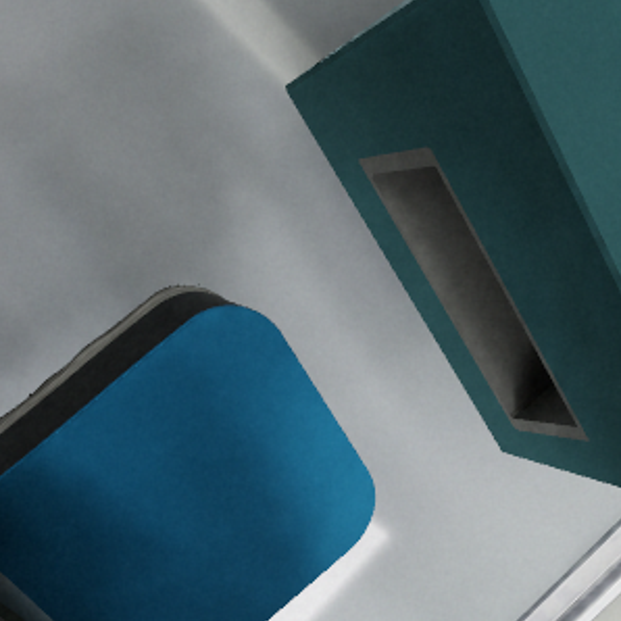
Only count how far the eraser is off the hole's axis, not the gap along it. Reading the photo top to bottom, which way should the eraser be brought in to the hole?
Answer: Toward the bottom
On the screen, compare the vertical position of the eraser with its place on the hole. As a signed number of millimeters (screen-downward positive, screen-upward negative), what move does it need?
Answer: +7.2 mm
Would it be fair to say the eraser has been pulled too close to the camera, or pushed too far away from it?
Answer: pulled
